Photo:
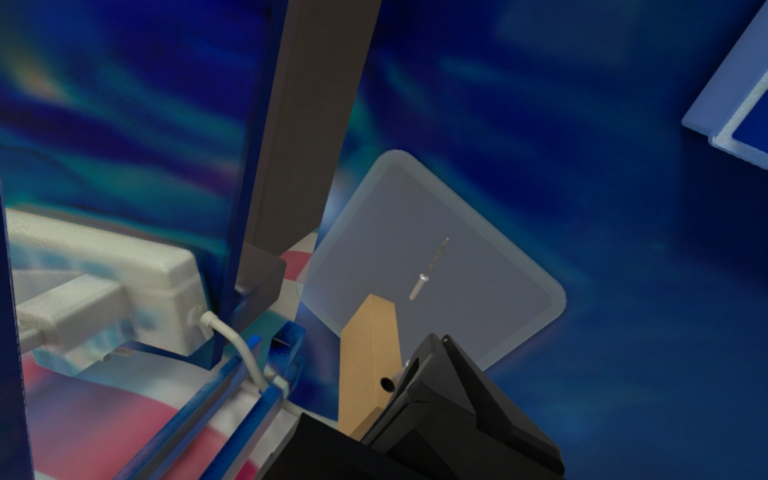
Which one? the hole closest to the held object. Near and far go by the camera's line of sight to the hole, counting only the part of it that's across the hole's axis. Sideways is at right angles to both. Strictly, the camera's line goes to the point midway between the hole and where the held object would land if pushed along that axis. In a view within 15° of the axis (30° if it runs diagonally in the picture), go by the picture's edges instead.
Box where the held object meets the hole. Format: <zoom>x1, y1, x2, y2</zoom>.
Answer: <zoom>350, 310, 450, 410</zoom>
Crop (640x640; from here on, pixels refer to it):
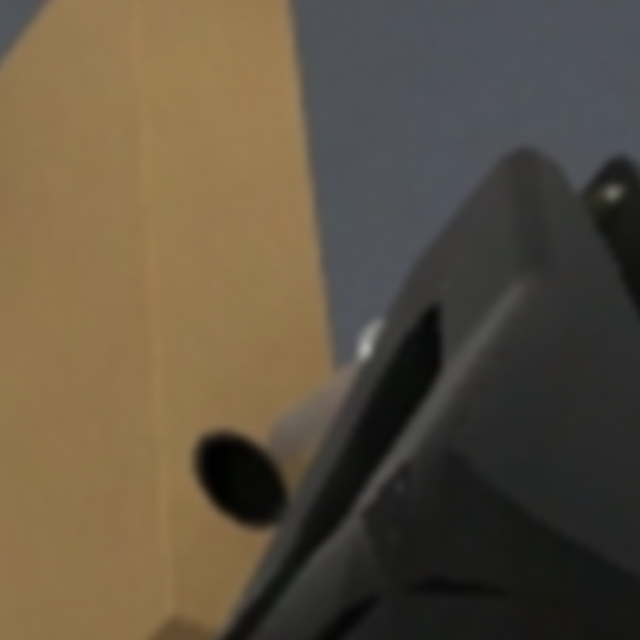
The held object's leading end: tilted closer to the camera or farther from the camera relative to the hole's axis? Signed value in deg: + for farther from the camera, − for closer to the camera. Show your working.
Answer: If it were straight, the held object would be seen about 50° from end-on
It's seen about 38° from end-on
Its back end leans 50 - 38 = 12° closer to the camera, so its leading end points farther from the camera
Answer: 12
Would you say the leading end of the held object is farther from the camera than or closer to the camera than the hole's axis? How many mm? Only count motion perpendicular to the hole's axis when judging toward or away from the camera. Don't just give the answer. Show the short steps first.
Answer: Leading end at (277, 447), hole at (241, 479)
Gap along the axis ≈ 2.3 mm
Pushed straight in, it lands at (262, 463)
Its miss has a component of 26.2 px farther from the camera
Scale that way ≈ 8.56 px/mm
Offset = 26.2 / 8.56 = 3.1 mm
Answer: 3.1 mm farther
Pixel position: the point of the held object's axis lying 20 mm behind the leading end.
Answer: (412, 345)
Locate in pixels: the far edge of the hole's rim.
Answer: (262, 456)
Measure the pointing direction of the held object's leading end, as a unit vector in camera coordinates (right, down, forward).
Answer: [-0.49, 0.59, 0.65]
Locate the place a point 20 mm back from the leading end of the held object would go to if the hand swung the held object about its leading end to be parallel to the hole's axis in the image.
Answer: (418, 294)
